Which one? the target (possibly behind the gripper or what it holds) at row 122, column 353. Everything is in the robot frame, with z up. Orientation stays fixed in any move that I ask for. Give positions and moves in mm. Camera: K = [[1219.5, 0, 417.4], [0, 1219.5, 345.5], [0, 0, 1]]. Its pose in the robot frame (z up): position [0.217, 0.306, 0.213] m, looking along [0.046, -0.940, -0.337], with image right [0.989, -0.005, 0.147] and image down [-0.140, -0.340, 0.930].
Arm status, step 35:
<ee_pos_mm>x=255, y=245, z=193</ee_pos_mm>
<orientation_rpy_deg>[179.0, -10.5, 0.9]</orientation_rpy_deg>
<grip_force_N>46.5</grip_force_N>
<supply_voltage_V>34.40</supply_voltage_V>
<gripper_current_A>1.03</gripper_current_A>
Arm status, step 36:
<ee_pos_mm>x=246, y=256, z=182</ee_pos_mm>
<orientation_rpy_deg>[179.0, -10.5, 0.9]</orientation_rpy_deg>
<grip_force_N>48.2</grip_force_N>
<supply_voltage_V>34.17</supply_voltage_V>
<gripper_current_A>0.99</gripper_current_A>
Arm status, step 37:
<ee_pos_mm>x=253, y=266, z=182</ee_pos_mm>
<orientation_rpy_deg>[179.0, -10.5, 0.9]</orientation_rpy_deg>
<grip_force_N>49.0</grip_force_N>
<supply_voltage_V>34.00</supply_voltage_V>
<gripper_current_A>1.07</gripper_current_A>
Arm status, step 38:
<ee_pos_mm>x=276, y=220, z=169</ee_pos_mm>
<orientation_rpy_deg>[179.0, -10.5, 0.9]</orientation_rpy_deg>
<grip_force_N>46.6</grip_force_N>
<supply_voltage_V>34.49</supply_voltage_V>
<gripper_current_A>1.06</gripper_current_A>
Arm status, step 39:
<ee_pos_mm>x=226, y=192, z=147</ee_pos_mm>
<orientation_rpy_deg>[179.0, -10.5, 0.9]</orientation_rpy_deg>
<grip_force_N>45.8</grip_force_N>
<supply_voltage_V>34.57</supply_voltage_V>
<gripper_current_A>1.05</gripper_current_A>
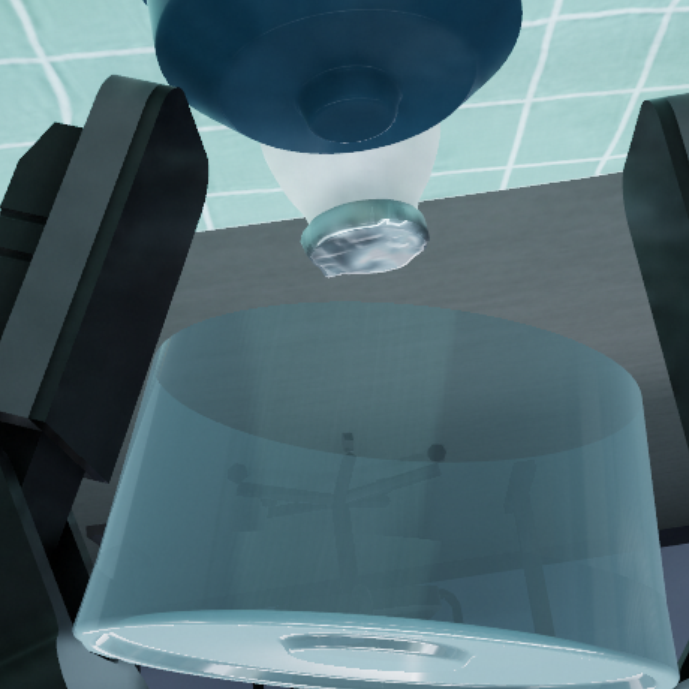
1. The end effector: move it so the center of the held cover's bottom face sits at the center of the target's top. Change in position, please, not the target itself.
x=0, y=-7, z=-35
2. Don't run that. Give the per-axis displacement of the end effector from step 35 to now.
x=-29, y=-53, z=-46
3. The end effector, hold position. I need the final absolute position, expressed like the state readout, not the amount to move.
x=226, y=192, z=147
